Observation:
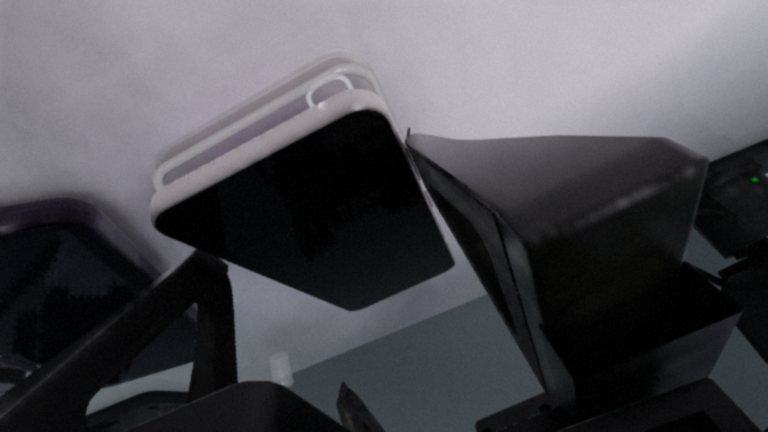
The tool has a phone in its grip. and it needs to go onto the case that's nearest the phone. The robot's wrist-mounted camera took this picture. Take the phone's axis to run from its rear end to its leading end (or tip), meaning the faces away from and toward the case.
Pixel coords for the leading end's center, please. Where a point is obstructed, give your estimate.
x=354, y=236
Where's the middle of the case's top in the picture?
x=353, y=225
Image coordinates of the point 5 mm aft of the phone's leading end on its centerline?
x=357, y=246
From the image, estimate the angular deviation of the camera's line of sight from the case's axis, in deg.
60°
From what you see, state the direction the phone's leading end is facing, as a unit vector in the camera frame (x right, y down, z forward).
[-0.32, -0.81, 0.49]
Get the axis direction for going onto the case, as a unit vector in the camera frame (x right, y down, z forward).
[-0.33, -0.80, 0.50]
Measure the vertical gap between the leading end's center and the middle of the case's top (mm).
7.6 mm
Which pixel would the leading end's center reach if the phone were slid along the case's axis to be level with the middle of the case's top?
x=349, y=222
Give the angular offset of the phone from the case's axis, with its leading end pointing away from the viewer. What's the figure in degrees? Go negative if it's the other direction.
-1
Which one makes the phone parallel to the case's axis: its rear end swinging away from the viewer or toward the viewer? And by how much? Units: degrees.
toward, 1°
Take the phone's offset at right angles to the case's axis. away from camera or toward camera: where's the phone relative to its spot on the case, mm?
toward camera, 3.9 mm
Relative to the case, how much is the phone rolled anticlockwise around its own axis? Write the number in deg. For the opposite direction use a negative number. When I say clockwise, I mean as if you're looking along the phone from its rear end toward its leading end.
0
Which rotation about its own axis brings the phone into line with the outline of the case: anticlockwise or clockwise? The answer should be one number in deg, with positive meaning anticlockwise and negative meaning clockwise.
0
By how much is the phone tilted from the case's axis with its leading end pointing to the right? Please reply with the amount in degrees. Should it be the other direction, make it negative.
1
